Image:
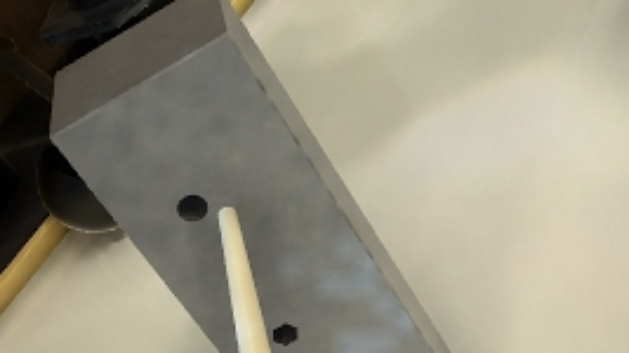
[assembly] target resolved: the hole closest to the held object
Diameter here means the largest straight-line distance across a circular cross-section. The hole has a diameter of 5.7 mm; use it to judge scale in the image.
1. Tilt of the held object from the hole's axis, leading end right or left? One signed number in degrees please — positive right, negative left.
-1
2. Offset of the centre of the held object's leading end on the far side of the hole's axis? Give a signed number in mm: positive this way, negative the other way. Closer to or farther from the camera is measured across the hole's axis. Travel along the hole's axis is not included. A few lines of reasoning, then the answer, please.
Leading end at (226, 212), hole at (192, 208)
Gap along the axis ≈ 1.4 mm
Pushed straight in, it lands at (226, 208)
Its miss has a component of 5.7 px farther from the camera
Scale that way ≈ 4.66 px/mm
Offset = 5.7 / 4.66 = 1.2 mm
=> 1.2
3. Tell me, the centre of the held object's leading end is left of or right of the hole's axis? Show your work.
Leading end at (226, 212), hole at (192, 208)
Gap along the axis ≈ 1.4 mm
Pushed straight in, it lands at (226, 208)
Its miss has a component of 33.2 px right
Scale that way ≈ 5.43 px/mm
Offset = 33.2 / 5.43 = 6.1 mm
=> Right
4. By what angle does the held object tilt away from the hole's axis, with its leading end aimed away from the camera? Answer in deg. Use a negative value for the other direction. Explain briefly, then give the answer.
Leading end at (226, 212)
30 mm back along its center line: (249, 326)
If it were straight, that would be at (243, 307)
The difference has a component of 20.8 px farther from the camera
At about 4.99 px/mm, that's 20.8 / 4.99 = 4.2 mm
Its tail end leans asin(4.2 / 30) = 8° that way, so its leading end points closer to the camera
=> -8
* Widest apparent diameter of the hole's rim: 31 px
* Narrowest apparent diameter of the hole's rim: 27 px
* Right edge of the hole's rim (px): (208, 205)
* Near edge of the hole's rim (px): (190, 194)
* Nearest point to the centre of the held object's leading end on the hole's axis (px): (193, 212)
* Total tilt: 8°
